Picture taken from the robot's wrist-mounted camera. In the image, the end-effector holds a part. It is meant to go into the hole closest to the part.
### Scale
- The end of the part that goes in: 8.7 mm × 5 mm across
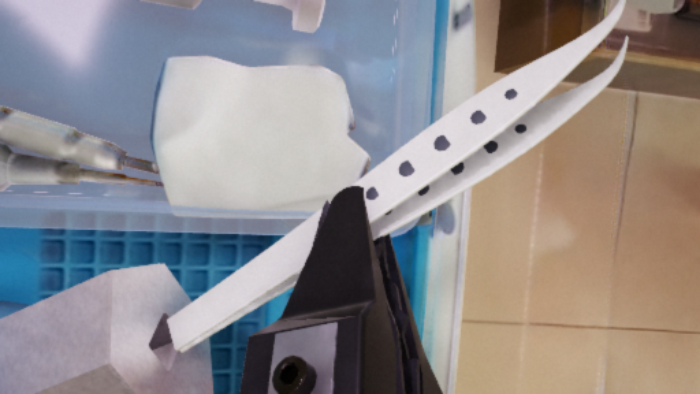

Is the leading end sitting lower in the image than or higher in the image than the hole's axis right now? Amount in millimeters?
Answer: Higher, 0.3 mm

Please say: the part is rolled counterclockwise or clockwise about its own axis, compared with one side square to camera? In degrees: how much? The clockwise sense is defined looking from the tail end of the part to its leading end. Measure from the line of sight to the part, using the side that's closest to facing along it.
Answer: Clockwise, 33 deg

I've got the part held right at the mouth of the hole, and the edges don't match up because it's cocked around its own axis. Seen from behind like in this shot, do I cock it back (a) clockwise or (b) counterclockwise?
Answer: a

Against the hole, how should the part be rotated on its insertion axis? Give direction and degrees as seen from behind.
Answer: Clockwise 33°

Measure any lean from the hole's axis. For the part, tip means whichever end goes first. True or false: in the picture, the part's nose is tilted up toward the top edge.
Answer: False

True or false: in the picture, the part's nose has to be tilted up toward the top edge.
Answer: True

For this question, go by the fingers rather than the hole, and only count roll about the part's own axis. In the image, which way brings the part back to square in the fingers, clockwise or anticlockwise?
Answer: clockwise

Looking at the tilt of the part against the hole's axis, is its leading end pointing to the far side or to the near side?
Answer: Near side

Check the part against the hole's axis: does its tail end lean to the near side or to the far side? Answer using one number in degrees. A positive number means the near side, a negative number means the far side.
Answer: -5

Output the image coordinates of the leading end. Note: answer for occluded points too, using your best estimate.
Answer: (175, 335)

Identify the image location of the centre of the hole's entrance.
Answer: (166, 340)

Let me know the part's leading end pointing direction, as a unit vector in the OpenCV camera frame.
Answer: [-0.83, 0.55, 0.08]

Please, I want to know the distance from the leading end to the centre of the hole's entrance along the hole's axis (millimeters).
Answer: 2.2 mm

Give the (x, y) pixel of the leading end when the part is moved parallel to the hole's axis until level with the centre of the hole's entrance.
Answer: (166, 339)

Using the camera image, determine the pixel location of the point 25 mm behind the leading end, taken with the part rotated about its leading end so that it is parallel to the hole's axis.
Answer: (283, 291)
